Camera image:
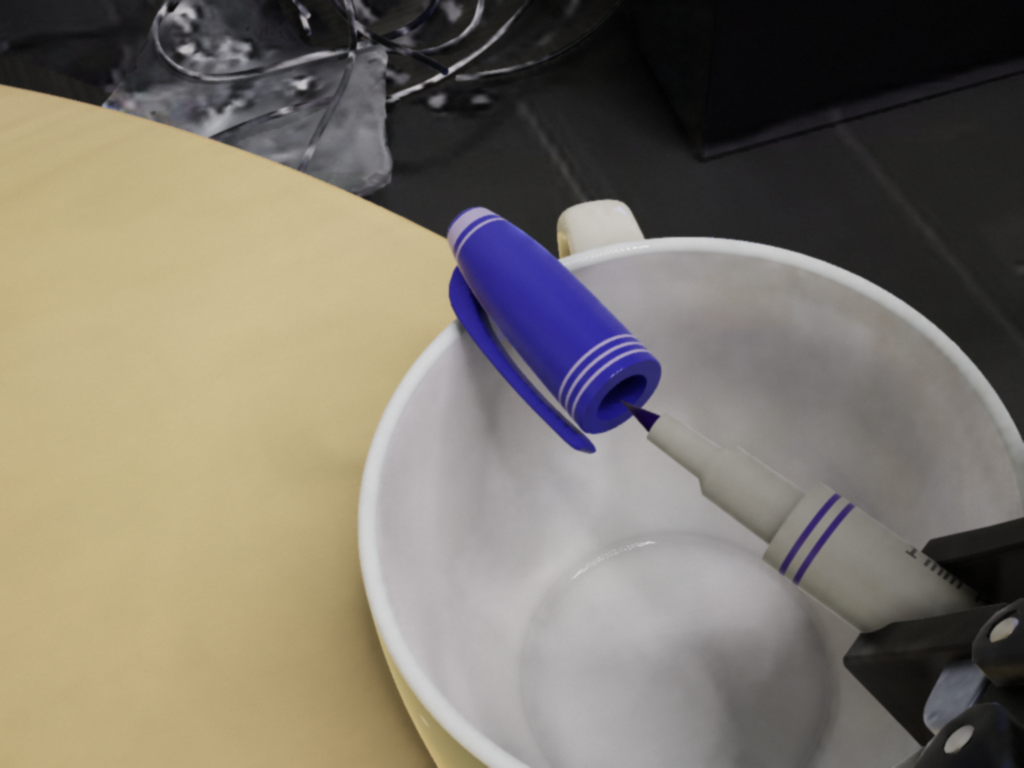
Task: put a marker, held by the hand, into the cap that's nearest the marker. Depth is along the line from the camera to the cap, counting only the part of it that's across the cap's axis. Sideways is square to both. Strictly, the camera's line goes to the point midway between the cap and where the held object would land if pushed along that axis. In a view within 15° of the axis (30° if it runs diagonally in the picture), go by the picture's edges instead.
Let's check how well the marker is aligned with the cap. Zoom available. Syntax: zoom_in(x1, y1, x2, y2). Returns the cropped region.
zoom_in(470, 280, 740, 550)
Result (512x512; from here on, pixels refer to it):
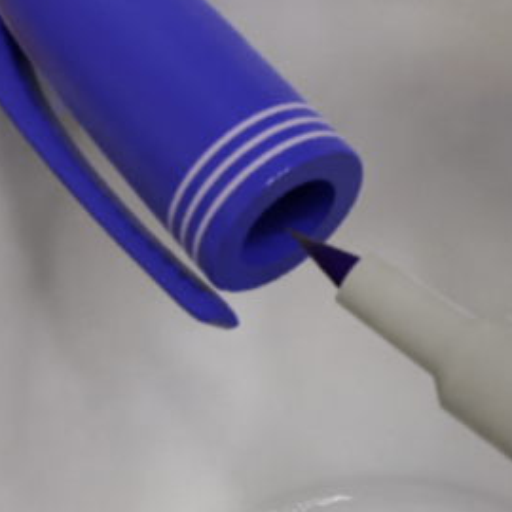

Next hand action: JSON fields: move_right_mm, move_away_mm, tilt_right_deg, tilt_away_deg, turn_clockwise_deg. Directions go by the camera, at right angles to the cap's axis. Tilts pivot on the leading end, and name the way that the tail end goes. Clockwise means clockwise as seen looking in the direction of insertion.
{"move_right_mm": 0.5, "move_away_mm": 9.5, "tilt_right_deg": -12, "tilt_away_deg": -10, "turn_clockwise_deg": 0}
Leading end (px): (283, 226)
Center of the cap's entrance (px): (288, 223)
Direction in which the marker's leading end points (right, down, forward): [-0.76, -0.56, 0.33]
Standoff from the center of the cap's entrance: 4.3 mm
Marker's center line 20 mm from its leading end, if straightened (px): (425, 383)
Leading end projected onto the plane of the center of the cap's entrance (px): (253, 193)
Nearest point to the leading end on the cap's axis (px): (316, 254)
